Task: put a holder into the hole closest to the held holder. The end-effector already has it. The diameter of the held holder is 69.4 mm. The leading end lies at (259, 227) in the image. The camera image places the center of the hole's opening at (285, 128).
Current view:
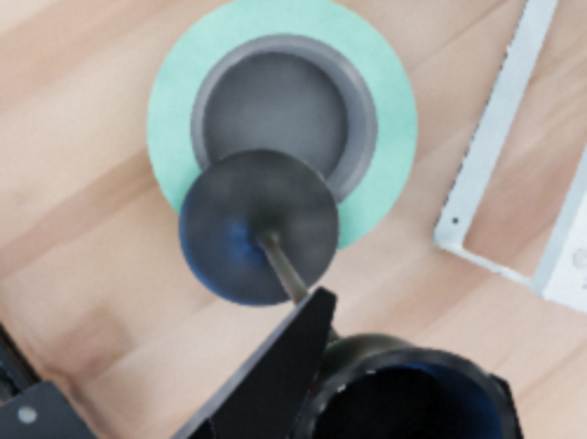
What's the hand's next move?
Shift the holder 12 mm to the right and 43 mm toward the top of the picture. Then slide it straight in.
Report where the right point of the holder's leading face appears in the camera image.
(338, 226)
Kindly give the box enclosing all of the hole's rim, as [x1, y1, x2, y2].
[202, 45, 365, 210]
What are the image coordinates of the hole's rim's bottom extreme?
(285, 210)
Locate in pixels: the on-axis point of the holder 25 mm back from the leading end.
(264, 236)
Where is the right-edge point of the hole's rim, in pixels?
(366, 127)
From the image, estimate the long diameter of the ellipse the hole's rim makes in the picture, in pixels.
165
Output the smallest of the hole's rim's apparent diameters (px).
163
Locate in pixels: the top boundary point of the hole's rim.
(285, 45)
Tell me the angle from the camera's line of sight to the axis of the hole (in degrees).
9
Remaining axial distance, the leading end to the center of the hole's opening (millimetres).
Hard to tell from nearly end-on: about 0 to 13 mm. A side view would help.
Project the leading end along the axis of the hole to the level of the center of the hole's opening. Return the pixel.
(258, 226)
